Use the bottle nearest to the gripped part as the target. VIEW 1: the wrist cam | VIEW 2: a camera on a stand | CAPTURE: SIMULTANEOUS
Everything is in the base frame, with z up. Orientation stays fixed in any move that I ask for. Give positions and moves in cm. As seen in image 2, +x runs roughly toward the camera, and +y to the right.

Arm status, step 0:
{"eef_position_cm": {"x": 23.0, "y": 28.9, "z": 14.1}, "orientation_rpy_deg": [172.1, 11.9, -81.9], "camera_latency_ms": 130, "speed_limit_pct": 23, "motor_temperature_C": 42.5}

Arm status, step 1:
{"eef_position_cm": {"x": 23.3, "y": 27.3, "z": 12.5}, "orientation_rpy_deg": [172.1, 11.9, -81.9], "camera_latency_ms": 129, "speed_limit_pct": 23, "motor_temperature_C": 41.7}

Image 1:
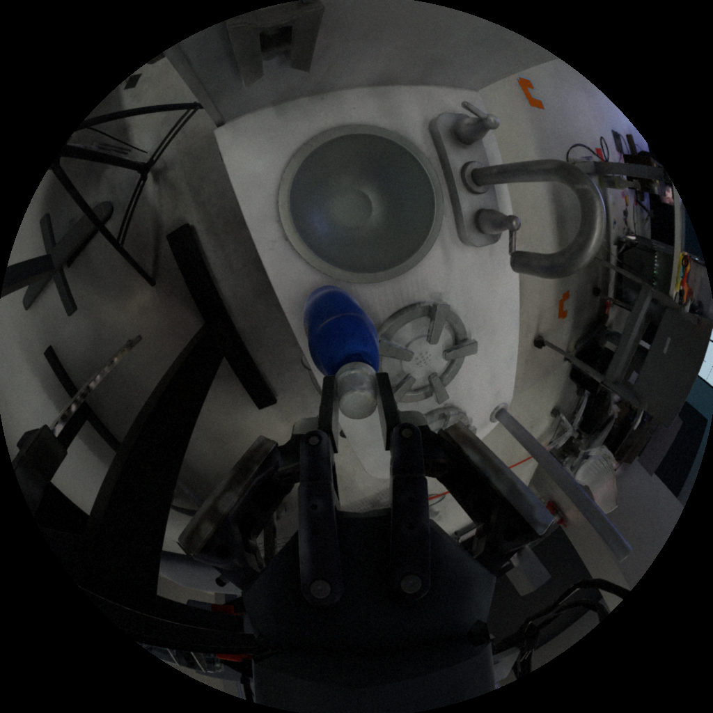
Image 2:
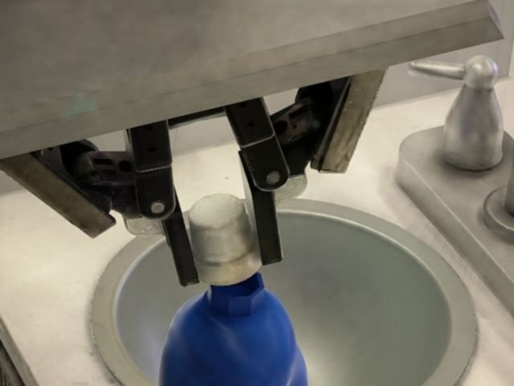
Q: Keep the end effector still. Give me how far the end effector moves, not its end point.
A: {"x": 0.0, "y": 0.0, "z": 0.0}

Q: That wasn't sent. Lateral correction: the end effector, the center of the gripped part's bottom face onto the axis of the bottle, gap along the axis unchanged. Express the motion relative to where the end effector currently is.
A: {"x": 0.0, "y": 0.3, "z": 0.0}

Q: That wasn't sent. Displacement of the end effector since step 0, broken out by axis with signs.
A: {"x": 0.3, "y": -1.6, "z": -1.6}
